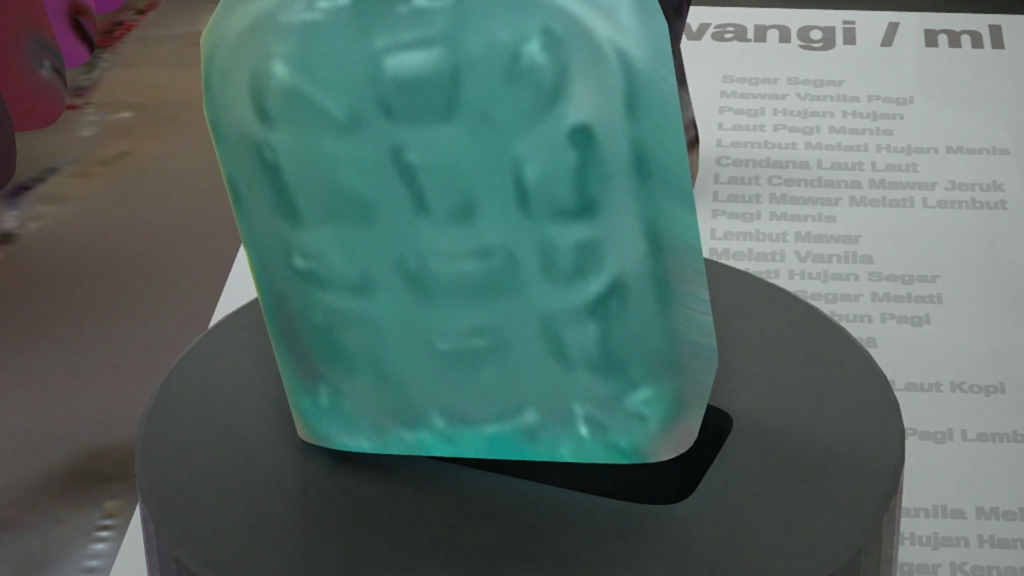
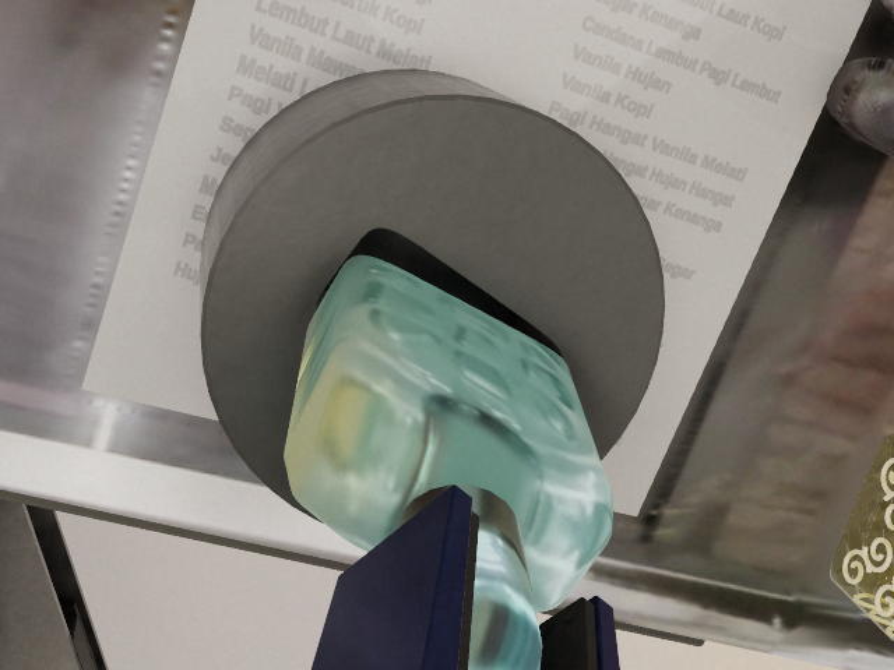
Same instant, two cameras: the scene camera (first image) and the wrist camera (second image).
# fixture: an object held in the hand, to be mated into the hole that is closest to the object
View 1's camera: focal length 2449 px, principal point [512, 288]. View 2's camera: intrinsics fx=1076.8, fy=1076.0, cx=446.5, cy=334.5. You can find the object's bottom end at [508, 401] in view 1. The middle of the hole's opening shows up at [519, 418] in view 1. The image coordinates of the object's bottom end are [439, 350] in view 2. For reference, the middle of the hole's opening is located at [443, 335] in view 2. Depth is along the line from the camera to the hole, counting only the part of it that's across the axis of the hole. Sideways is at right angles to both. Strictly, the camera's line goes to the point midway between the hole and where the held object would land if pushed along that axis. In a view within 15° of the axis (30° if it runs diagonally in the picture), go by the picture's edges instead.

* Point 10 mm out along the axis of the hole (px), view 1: [517, 360]
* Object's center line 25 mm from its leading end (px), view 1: [478, 265]
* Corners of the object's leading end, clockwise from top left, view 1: [346, 336], [725, 348], [689, 474], [290, 455]
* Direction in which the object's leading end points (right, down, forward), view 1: [0.17, 0.79, 0.59]
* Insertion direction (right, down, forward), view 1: [0.02, 0.86, 0.51]
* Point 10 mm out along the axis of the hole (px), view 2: [452, 349]
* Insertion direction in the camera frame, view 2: [-0.21, -0.33, 0.92]
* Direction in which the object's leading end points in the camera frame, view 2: [-0.04, -0.40, 0.92]
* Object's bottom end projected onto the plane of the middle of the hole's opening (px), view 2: [435, 343]
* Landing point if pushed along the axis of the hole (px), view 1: [509, 427]
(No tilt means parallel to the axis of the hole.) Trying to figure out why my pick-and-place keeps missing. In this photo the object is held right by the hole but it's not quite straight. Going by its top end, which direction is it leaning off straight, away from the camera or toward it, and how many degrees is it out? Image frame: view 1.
Toward the camera, 6°
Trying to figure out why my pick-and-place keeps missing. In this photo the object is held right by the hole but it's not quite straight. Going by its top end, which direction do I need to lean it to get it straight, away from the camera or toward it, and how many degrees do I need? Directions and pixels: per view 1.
Away from the camera, 6°
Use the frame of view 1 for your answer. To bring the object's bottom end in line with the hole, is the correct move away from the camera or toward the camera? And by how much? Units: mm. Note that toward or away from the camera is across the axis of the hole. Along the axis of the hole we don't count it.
2.4 mm away
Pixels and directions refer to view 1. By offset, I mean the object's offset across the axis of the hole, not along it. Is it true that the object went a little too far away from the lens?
No
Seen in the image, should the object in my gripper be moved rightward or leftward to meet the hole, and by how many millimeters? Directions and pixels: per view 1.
Rightward, 1.4 mm
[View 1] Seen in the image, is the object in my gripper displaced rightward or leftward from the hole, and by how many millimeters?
Leftward, 1.4 mm
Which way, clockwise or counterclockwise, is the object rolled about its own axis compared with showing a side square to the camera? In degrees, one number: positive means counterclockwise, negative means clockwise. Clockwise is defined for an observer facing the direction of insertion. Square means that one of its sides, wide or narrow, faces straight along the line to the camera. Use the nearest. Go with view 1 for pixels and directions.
-23
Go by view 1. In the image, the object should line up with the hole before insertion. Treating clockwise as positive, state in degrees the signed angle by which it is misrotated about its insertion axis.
-8°
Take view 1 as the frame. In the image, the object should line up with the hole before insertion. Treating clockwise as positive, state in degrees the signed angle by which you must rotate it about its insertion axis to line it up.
+8°
